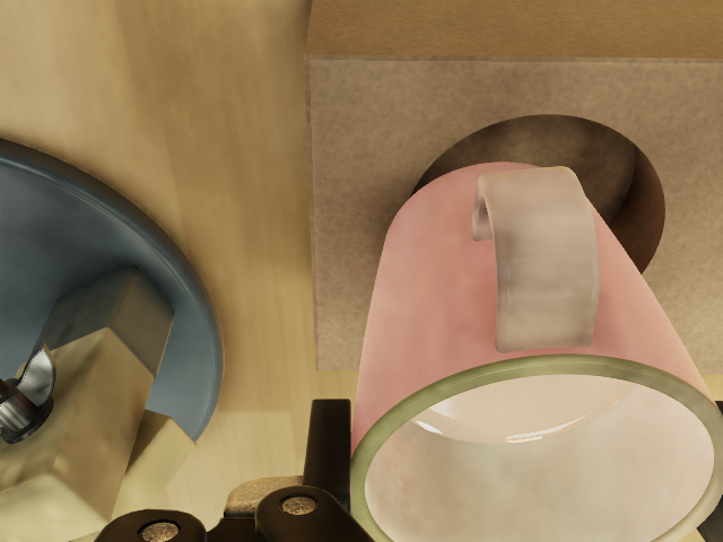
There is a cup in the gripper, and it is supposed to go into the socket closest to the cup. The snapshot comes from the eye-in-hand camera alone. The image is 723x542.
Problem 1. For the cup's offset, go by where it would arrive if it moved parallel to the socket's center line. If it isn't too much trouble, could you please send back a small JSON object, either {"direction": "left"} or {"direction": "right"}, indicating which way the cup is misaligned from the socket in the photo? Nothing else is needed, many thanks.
{"direction": "left"}

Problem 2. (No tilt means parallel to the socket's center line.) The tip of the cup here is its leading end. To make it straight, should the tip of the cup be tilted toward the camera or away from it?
The tip should be tilted 4° away from the camera.

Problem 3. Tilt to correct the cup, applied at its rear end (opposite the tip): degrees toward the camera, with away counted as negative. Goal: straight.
4°
